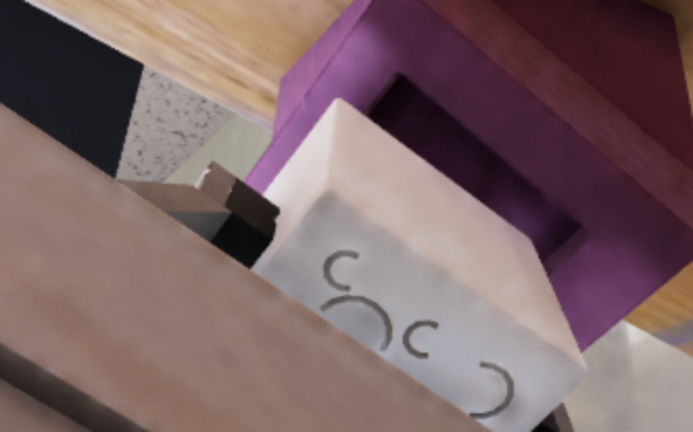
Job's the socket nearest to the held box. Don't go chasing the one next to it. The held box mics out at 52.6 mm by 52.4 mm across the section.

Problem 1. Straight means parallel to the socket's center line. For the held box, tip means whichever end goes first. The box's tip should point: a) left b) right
b

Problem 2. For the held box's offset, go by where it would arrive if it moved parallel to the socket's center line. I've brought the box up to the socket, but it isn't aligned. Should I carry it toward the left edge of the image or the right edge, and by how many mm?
The right edge, 8.3 mm

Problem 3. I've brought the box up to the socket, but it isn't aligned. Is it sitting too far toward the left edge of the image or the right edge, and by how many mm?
The left edge, 8.3 mm

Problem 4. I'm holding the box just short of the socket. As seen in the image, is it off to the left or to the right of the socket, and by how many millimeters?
To the left, 8.3 mm
